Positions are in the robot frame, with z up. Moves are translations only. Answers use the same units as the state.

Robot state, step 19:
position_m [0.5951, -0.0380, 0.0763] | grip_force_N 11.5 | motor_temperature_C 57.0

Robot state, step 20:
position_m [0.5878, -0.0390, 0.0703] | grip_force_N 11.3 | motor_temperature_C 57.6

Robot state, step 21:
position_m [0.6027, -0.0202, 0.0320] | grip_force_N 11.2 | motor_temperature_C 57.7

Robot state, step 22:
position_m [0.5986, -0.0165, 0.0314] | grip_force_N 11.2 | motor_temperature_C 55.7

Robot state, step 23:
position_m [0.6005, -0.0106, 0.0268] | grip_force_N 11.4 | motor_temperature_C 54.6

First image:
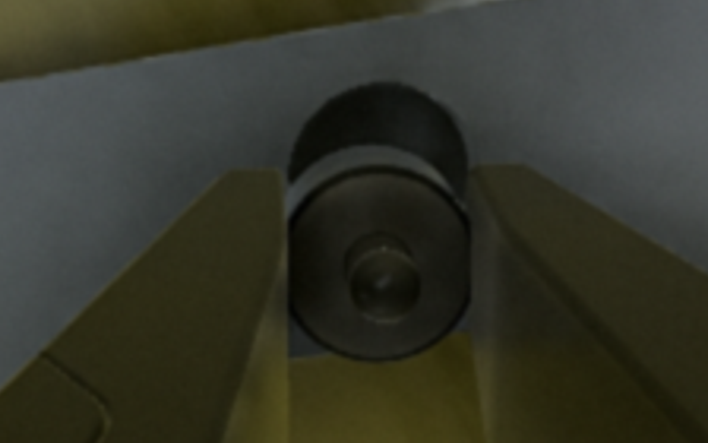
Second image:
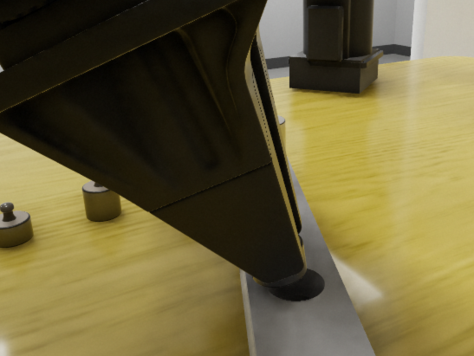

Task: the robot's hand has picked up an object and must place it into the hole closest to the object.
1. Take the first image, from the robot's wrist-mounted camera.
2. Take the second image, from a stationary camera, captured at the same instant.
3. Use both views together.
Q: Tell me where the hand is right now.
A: [0.6005, -0.0106, 0.0268]
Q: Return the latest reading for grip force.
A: 11.4 N
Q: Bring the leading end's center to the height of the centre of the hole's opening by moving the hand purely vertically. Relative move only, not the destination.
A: [0.0000, 0.0000, -0.0025]
